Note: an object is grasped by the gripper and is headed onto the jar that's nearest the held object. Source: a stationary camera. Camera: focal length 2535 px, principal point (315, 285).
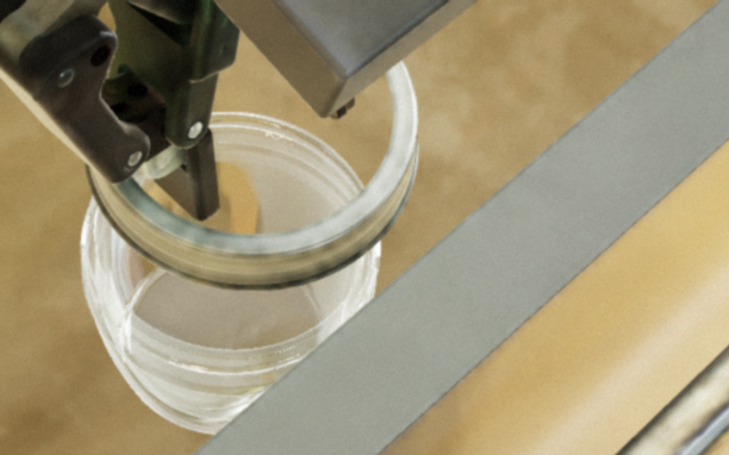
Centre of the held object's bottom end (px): (251, 144)
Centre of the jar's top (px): (231, 230)
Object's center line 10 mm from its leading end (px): (251, 124)
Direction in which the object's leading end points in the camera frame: [-0.04, 0.47, 0.88]
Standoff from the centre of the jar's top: 56.9 mm
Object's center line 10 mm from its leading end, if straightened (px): (252, 122)
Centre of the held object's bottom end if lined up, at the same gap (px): (238, 116)
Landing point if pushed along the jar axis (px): (243, 257)
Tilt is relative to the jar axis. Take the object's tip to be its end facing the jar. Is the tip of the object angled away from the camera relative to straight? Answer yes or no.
yes
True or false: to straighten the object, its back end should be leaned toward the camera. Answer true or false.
false
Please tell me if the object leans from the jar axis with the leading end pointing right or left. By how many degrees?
1° right
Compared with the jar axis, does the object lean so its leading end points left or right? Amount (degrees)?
1° right
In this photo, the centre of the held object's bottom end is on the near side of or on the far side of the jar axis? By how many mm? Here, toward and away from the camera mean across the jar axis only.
8.5 mm to the near side
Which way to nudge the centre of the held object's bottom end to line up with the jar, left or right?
Left
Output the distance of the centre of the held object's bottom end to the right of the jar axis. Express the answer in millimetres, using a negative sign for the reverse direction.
+3.8
